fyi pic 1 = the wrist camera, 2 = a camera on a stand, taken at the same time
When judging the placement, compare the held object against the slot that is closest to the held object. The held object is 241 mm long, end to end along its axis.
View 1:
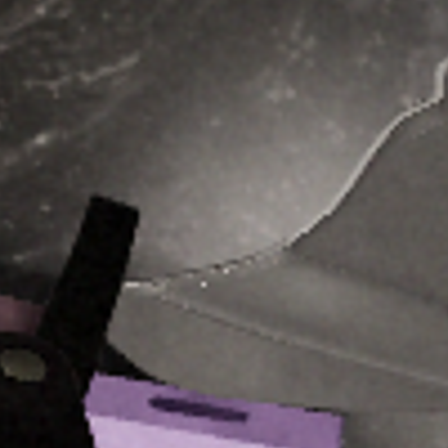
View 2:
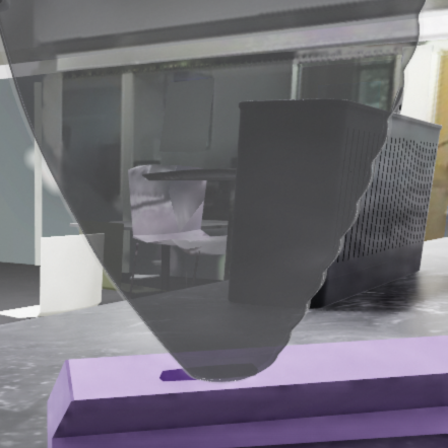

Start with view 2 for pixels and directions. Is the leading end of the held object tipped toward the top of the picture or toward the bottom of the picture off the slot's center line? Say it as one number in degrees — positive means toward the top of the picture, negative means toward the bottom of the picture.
-9
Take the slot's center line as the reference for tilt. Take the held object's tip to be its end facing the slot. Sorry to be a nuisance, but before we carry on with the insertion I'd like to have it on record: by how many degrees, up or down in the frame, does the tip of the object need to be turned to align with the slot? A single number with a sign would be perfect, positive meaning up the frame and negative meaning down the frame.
+9°
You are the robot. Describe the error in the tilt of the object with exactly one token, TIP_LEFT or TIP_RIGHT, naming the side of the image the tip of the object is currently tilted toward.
TIP_RIGHT
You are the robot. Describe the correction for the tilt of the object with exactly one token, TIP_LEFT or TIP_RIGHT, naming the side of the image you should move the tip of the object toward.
TIP_LEFT
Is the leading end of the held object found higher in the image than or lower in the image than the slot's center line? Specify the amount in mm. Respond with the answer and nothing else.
3.1 mm lower
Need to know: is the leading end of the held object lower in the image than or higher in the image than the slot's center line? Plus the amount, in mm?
3.1 mm lower
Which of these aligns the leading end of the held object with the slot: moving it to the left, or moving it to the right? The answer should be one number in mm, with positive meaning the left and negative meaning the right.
4.3
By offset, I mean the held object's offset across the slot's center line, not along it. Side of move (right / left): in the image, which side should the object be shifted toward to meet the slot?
Left
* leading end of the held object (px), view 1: (184, 387)
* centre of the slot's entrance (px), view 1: (198, 410)
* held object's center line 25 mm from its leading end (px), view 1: (205, 373)
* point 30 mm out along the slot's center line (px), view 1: (186, 357)
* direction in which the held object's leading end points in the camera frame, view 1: [-0.22, 0.38, 0.90]
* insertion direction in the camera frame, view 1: [0.05, 0.62, 0.78]
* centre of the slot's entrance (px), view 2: (209, 372)
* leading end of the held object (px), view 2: (232, 381)
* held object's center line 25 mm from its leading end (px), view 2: (230, 321)
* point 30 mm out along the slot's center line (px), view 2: (257, 319)
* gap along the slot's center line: 3.2 mm
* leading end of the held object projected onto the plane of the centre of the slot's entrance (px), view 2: (227, 385)
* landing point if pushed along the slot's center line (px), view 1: (186, 392)
